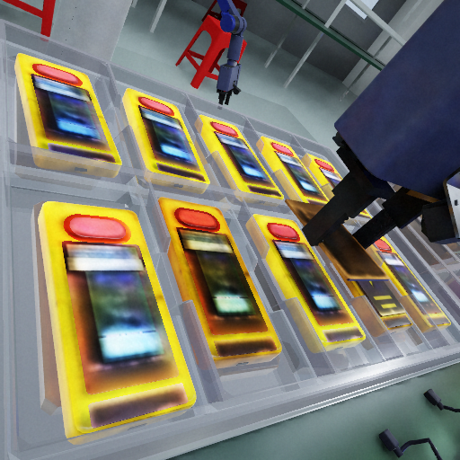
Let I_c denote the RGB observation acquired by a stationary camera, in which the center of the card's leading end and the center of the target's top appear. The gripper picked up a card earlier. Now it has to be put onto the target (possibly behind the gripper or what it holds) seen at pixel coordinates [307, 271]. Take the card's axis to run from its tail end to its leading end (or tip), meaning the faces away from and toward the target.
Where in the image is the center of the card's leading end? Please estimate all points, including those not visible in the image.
(334, 239)

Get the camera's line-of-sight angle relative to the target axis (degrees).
60.2

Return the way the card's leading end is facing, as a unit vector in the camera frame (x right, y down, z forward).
[-0.46, 0.73, 0.50]

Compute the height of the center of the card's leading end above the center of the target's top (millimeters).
38

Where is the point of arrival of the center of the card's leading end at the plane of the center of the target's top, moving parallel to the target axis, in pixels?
(304, 267)

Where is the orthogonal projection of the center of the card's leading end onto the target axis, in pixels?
(337, 243)

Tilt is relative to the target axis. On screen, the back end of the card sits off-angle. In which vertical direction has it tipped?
Up

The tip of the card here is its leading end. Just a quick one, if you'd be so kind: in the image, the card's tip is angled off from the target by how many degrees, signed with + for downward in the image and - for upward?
+5.9°

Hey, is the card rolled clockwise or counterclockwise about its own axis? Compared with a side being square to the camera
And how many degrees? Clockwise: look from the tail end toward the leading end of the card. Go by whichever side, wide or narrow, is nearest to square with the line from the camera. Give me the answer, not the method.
30.4° clockwise

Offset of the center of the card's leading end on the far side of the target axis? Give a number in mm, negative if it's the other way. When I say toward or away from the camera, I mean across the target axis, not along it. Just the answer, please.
2
